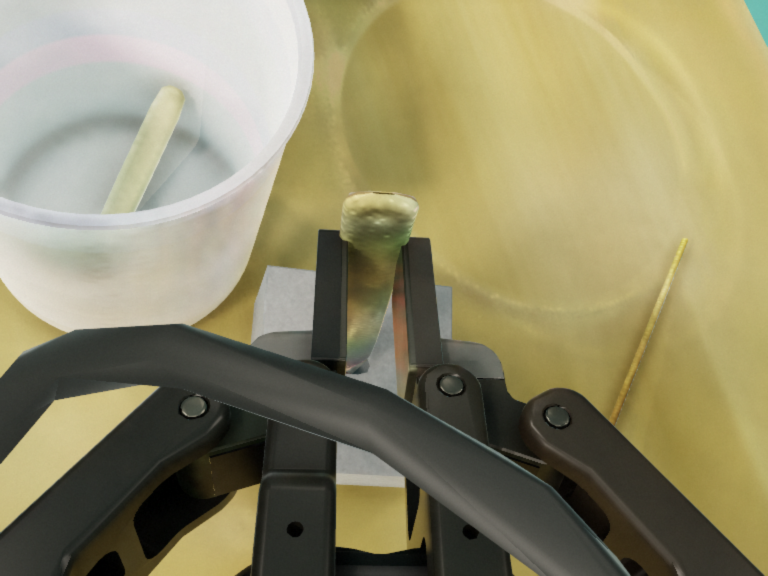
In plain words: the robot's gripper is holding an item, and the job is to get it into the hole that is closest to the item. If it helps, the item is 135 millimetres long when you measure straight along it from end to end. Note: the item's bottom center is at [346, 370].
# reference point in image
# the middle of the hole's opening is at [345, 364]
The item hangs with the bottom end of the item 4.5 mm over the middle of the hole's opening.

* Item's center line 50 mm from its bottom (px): [355, 327]
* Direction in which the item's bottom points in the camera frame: [-0.11, 0.36, 0.93]
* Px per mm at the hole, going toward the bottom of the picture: 2.7
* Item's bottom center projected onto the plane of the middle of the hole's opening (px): [343, 373]
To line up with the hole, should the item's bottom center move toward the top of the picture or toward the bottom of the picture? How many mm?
Up, 3.4 mm
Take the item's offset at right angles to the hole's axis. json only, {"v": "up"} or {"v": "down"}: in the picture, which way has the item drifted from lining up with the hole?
{"v": "down"}
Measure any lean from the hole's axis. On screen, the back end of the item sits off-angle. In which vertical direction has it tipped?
Up
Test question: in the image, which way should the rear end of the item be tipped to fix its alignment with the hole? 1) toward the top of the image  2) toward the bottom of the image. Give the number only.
2
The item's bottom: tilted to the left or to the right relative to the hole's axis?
Right
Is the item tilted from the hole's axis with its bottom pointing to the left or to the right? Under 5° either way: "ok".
Right
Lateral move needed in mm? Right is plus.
0.9 mm
